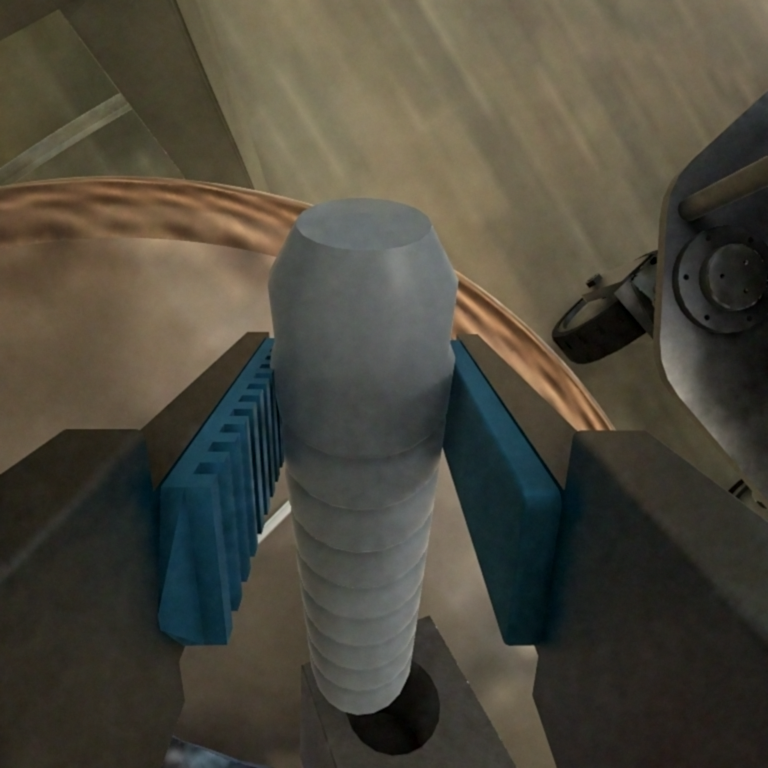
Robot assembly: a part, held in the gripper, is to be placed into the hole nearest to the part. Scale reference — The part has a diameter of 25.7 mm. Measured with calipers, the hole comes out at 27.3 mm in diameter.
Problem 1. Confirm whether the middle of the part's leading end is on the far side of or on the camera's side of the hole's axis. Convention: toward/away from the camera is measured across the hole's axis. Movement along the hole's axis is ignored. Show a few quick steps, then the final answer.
Leading end at x=361, y=661, hole at x=392, y=701
Gap along the axis ≈ 21.2 mm
Pushed straight in, it lands at x=356, y=702
Its miss has a component of 9.3 px towards the camera
Scale that way ≈ 3.66 px/mm
Offset = 9.3 / 3.66 = 2.5 mm
Final answer: camera's side

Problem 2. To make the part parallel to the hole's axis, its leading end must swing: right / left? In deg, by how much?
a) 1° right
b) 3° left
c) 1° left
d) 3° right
b

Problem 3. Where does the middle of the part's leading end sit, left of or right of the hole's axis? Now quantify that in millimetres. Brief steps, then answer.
Leading end at x=361, y=661, hole at x=392, y=701
Gap along the axis ≈ 21.2 mm
Pushed straight in, it lands at x=356, y=702
Its miss has a component of 35.8 px left
Scale that way ≈ 3.5 px/mm
Offset = 35.8 / 3.5 = 10.2 mm
Final answer: left, 10.2 mm

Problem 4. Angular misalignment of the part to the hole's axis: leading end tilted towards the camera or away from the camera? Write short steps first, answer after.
Leading end at x=361, y=661
50 mm back along its center line: x=361, y=553
If it were straight, that would be at x=378, y=530
The difference has a component of 24.3 px towards the camera
At about 3.83 px/mm, that's 24.3 / 3.83 = 6.3 mm
Its tail end leans asin(6.3 / 50) = 7° that way, so its leading end points away from the camera
Final answer: away
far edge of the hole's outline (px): x=398, y=655
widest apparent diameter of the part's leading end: 101 px
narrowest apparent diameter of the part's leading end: 95 px
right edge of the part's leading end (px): x=408, y=670
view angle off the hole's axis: 27°
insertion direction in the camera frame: [-0.09, 0.84, 0.53]
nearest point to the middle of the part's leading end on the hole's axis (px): x=400, y=660
